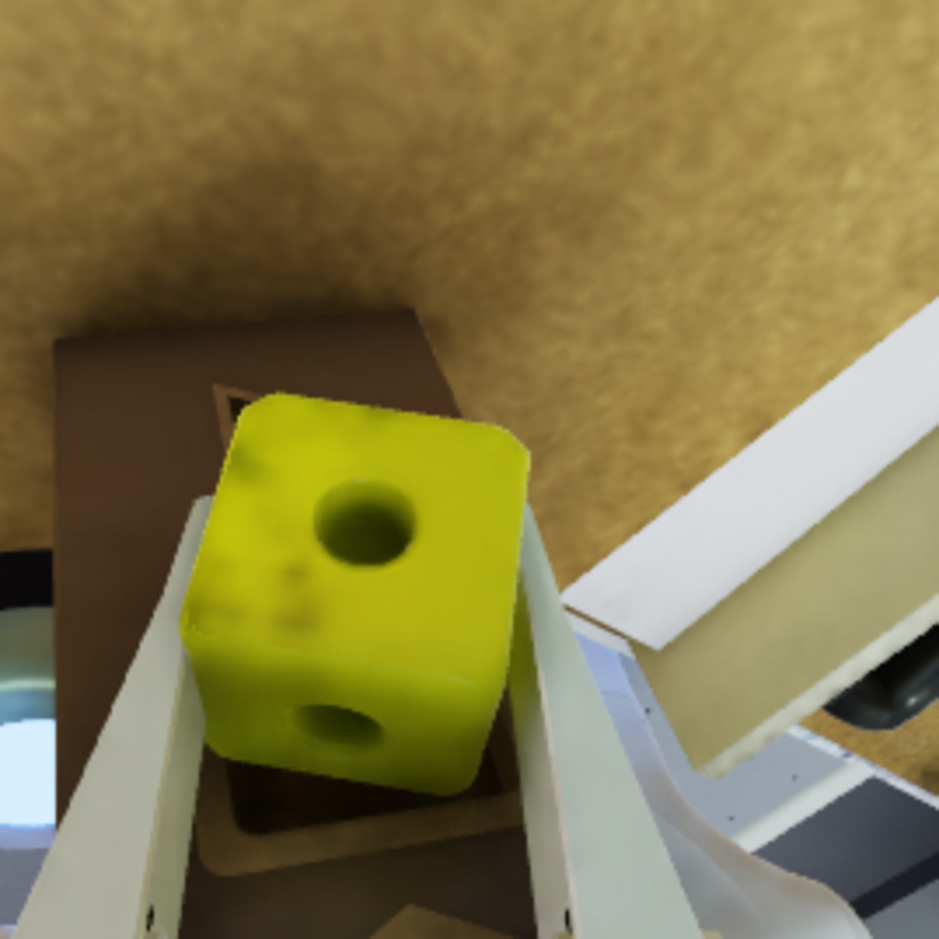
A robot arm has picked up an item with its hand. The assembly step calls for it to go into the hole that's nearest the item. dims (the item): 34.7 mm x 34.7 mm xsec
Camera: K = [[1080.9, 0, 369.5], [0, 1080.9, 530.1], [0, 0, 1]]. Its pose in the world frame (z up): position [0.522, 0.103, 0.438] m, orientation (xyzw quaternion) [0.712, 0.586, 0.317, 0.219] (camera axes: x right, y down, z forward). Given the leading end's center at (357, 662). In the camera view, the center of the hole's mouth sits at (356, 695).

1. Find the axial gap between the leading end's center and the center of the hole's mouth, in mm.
6.9 mm
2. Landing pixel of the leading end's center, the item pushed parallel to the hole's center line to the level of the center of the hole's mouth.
(355, 694)
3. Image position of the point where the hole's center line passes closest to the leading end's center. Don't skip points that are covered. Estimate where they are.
(357, 664)
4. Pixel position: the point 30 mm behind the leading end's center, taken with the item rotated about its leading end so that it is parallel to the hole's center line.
(365, 498)
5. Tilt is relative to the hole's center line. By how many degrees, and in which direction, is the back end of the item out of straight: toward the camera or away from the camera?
13°, toward the camera
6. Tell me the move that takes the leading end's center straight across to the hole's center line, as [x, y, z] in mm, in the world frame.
[0.0, 0.0, 0.3]
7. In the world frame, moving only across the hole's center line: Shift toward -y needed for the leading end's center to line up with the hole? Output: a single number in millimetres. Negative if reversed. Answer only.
0.0
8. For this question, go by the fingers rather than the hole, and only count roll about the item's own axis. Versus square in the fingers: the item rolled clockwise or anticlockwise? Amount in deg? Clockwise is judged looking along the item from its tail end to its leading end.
clockwise, 9°
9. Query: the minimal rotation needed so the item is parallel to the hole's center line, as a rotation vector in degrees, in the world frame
[-2, -12, -3]
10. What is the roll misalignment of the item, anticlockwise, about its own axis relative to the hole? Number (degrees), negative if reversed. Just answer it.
-21
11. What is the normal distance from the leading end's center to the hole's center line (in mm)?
0.3 mm
